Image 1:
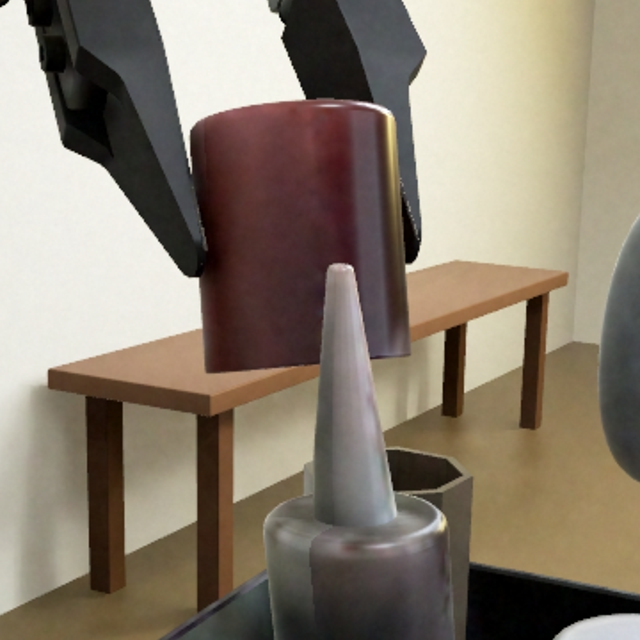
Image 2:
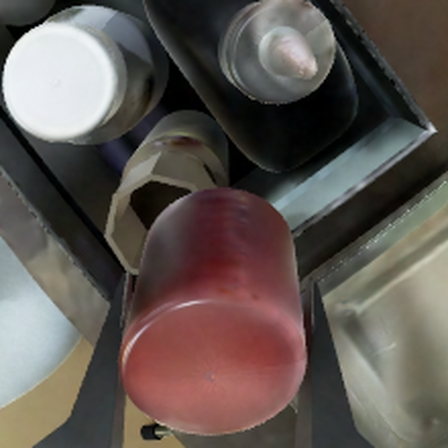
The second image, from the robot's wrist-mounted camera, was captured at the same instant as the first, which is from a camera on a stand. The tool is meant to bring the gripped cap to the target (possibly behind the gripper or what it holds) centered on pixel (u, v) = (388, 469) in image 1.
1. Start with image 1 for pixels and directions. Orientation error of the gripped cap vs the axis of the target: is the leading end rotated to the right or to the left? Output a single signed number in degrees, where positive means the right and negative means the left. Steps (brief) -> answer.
Leading end at (309, 365)
30 mm back along its center line: (291, 163)
If it were straight, that would be at (313, 161)
The difference has a component of 23.8 px to the left
At about 6.89 px/mm, that's 23.8 / 6.89 = 3.5 mm
Its tail end leans asin(3.5 / 30) = 7° that way, so its leading end points to the right
Final answer: 7
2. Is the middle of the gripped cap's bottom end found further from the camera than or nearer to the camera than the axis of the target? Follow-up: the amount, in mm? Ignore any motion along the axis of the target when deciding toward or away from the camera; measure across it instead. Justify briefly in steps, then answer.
Image 1: leading end at (309, 365), target at (388, 469)
Image 2: leading end at (218, 254), target at (160, 229)
Let g be the gap along the axis, d the offset away from image 1's camera, and s the offset to the right in image 1
s ≈ -12.4 mm
In image 1 it looks 15.1 mm out along the axis: 0.96 g + 0.29 d + 0.01 s = 15.1
In image 2 it looks 1.4 mm out along the axis: 0.29 g + 0.95 d - 0.15 s = 1.4
Solving: g = 17.6 mm, d = -5.9 mm
Final answer: Nearer, 5.9 mm
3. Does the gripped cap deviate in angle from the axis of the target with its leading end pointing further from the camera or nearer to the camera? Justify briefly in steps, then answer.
If it were straight, the gripped cap would be seen about 77° from end-on
It's seen about 90° from end-on
Its tail end leans 90 - 77 = 13° further from the camera, so its leading end points nearer to the camera
Final answer: Nearer
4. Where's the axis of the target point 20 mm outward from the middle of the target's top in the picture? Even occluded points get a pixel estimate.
(392, 344)
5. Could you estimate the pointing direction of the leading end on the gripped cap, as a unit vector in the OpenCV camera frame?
[0.09, 1.00, 0.04]
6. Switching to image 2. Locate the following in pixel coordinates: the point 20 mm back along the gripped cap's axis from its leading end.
(218, 312)
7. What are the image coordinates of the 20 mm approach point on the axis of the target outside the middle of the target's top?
(151, 255)
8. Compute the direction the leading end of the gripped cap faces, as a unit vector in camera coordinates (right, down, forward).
[0.06, -0.41, 0.91]
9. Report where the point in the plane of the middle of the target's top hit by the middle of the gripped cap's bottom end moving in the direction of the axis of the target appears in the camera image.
(219, 231)
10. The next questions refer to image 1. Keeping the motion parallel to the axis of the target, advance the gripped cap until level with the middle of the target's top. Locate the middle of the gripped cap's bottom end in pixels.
(307, 479)
